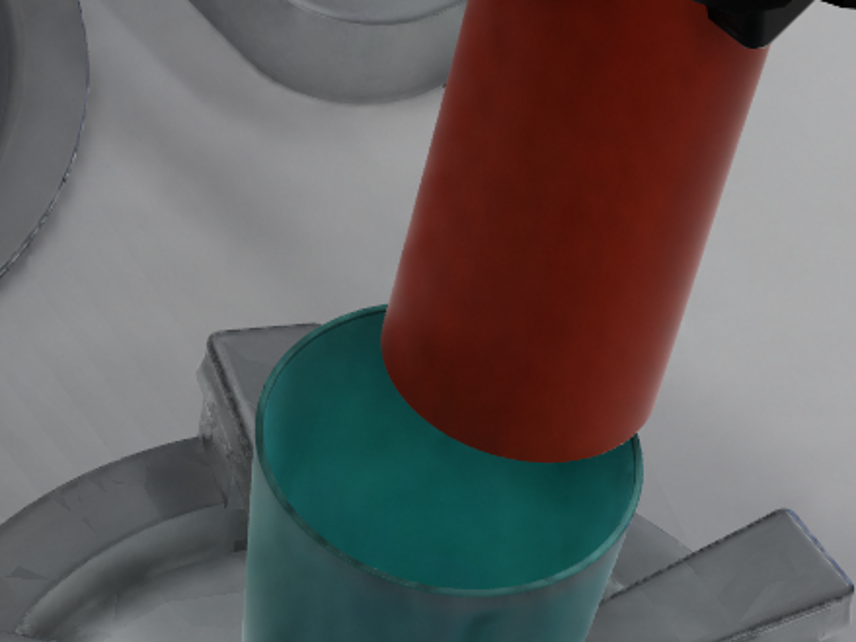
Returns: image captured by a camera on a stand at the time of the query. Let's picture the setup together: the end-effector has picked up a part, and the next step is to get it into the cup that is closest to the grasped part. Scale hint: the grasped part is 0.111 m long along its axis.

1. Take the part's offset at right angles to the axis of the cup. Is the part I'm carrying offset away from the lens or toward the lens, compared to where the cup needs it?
It's offset away from the lens.
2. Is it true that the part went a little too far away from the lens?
Yes
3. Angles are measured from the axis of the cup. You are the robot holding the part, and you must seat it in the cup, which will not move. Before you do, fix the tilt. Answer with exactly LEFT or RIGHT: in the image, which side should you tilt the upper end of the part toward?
LEFT
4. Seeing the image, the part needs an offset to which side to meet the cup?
The left
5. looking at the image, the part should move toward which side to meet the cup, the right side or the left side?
the left side
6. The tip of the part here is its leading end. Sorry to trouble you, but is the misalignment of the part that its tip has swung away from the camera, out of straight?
No
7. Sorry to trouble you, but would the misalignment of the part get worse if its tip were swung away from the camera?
No
